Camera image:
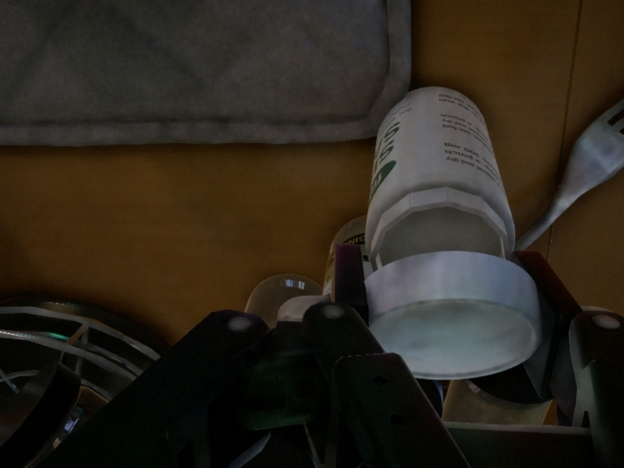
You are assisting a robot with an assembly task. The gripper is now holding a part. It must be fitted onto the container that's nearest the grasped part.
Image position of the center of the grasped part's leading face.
(444, 298)

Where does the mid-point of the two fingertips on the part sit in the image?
(430, 277)

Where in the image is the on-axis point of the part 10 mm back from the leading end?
(447, 337)

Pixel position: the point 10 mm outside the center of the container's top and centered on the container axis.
(443, 285)

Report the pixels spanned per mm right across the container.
3.9

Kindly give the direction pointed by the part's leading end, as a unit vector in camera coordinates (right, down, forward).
[0.05, -0.81, 0.58]

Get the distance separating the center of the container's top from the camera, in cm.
16.9 cm

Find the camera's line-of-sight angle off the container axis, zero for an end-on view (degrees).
32

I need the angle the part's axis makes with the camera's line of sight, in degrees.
60

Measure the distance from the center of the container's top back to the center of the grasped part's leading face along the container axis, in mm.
15.5

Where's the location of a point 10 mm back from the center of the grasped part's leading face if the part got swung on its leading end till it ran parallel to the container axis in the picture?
(447, 324)

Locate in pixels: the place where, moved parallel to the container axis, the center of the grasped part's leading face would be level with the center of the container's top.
(441, 263)

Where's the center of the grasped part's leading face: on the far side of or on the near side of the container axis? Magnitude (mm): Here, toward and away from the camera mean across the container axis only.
0.2 mm to the far side

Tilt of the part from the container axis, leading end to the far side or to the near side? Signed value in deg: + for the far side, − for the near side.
-25
